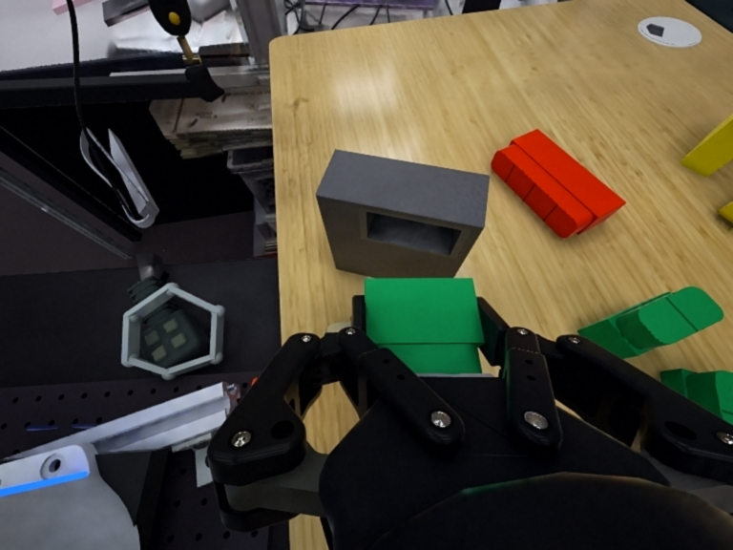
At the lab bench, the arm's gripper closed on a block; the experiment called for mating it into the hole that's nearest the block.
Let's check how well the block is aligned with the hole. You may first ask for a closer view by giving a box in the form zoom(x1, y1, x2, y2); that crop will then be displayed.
zoom(330, 120, 590, 380)
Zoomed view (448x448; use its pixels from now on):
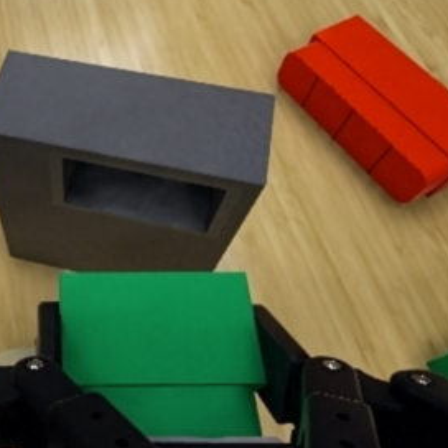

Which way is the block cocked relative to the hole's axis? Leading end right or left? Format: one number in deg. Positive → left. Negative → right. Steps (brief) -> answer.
Leading end at (145, 291)
30 mm back along its center line: (153, 372)
If it were straight, that would be at (129, 370)
The difference has a component of 24.3 px right
At about 3.03 px/mm, that's 24.3 / 3.03 = 8.0 mm
Its rear end leans asin(8.0 / 30) = 15° that way, so its leading end points left
=> 15

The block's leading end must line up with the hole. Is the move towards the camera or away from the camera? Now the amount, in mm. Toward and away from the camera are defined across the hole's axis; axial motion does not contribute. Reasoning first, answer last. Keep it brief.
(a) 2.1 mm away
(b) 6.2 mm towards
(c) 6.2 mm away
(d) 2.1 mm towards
Leading end at (145, 291), hole at (137, 197)
Gap along the axis ≈ 43.7 mm
Pushed straight in, it lands at (165, 193)
Its miss has a component of 8.9 px towards the camera
Scale that way ≈ 1.43 px/mm
Offset = 8.9 / 1.43 = 6.2 mm
=> c

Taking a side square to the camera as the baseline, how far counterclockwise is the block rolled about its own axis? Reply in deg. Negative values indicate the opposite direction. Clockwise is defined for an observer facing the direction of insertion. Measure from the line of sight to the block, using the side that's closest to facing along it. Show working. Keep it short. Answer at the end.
Across its leading end, its midline runs from (59, 291) to (231, 290)
Square to the camera, that would run from (60, 298) to (235, 283)
So it's rolled about 12° clockwise
=> -12
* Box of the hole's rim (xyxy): [62, 157, 227, 233]
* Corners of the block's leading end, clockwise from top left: (59, 272), (246, 271), (218, 307), (59, 307)
